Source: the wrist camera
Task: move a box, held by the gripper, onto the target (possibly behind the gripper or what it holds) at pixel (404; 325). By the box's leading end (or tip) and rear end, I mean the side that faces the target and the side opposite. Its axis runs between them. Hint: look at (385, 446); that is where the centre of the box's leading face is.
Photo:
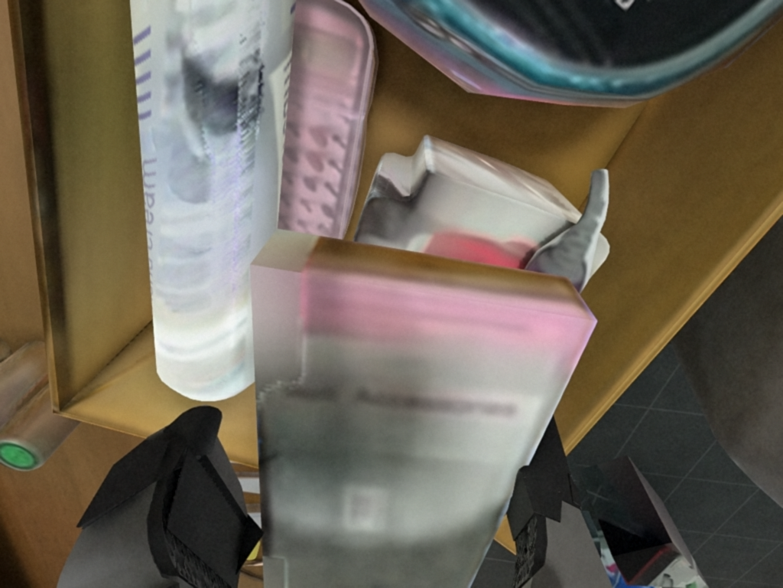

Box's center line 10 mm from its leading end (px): (383, 473)
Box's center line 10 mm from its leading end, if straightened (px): (383, 473)
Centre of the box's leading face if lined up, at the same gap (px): (399, 439)
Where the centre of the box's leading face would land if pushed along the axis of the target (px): (394, 332)

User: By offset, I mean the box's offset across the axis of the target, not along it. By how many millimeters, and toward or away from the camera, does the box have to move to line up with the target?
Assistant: 3.9 mm toward the camera.

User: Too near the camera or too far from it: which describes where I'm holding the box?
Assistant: Too far from it.

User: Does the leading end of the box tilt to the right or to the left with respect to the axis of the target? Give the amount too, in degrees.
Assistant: 0 degrees

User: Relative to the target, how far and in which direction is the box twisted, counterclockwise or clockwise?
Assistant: It's twisted 13° counterclockwise.

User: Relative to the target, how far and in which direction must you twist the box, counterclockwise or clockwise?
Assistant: Twist it 13° clockwise.

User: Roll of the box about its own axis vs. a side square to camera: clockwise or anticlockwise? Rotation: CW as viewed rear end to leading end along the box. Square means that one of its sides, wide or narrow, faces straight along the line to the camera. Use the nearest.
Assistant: Clockwise
